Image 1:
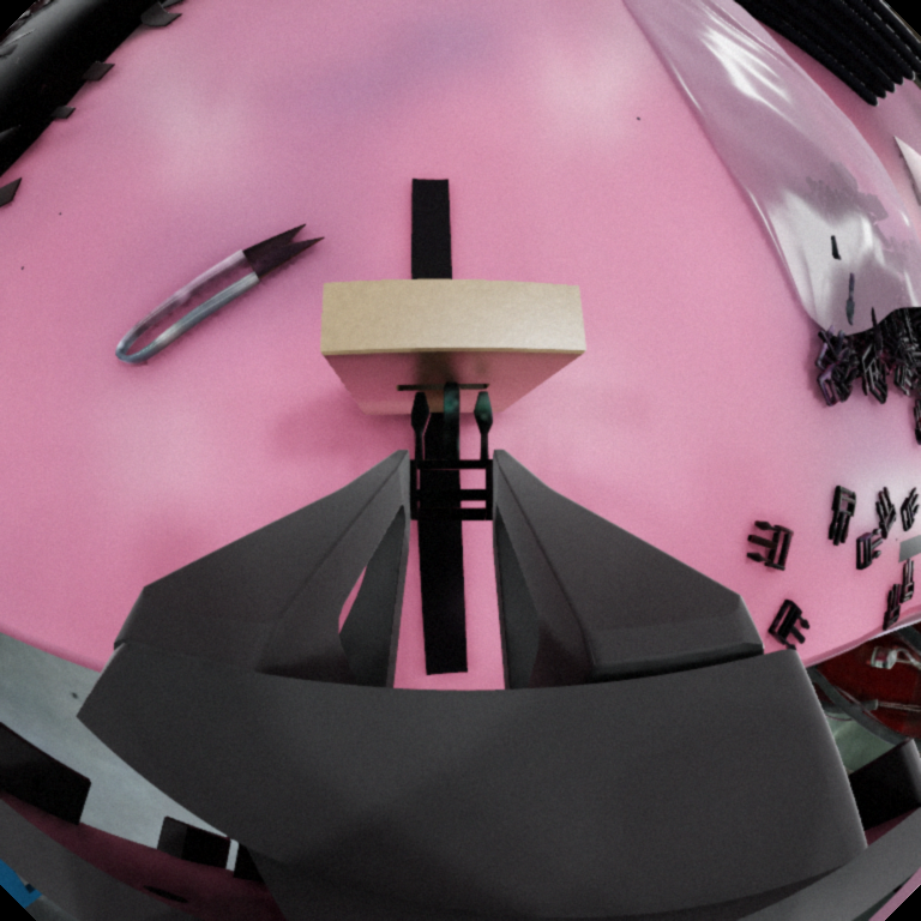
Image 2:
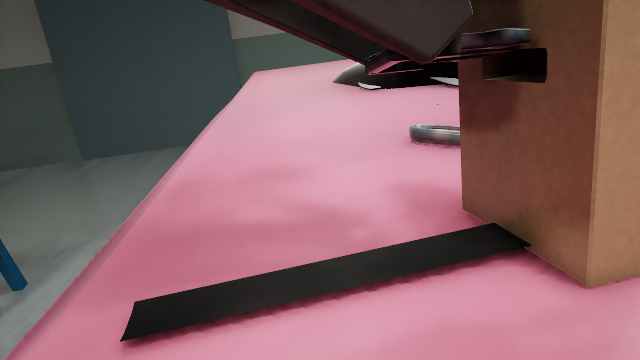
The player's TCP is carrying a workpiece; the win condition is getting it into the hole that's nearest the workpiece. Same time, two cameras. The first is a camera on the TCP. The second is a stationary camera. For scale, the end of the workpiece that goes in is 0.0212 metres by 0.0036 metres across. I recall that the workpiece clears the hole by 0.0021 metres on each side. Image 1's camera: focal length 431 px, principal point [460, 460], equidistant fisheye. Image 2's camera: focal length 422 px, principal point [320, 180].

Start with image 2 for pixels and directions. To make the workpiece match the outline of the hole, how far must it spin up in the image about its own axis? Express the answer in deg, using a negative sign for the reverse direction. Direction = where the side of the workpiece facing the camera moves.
-9
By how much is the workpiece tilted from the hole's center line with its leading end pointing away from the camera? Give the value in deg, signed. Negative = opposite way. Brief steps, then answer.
If it were straight, the workpiece would be seen about 54° from end-on
It's seen about 56° from end-on
Its tail end leans 56 - 54 = 2° away from the camera, so its leading end points towards the camera
=> -2
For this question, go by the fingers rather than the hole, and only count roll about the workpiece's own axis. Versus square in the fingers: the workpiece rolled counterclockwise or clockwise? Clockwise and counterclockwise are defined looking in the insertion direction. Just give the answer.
counterclockwise
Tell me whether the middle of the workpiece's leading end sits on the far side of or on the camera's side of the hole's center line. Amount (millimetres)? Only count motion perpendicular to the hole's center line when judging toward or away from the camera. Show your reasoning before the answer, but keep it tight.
Image 2: leading end at [515, 43], hole at [511, 65]
Image 1: leading end at [451, 383], hole at [442, 387]
Let g be the gap along the axis, d the offset away from image 2's camera, and s the offset downward in image 2
s ≈ -5.2 mm
In image 2 it looks -1.3 mm out along the axis: 0.82 g + 0.58 d + 0.02 s = -1.3
In image 1 it looks 2.5 mm across the axis (right is positive): -1.0 d - 0.01 s = 2.5
Solving: g = 0.3 mm, d = -2.4 mm
=> camera's side, 2.4 mm
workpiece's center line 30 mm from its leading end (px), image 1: [451, 498]
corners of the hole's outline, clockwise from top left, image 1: [395, 385], [490, 383], [485, 389], [396, 390]
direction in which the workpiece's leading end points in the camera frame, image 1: [0.00, -1.00, 0.08]
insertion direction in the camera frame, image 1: [-0.04, -1.00, 0.04]
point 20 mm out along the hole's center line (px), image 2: [438, 76]
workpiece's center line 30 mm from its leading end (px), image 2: [399, 53]
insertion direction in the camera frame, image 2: [0.97, -0.18, 0.17]
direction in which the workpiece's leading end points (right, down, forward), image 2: [0.98, -0.13, 0.14]
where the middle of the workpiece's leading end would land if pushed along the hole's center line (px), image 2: [516, 43]
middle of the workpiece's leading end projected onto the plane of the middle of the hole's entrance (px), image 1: [451, 382]
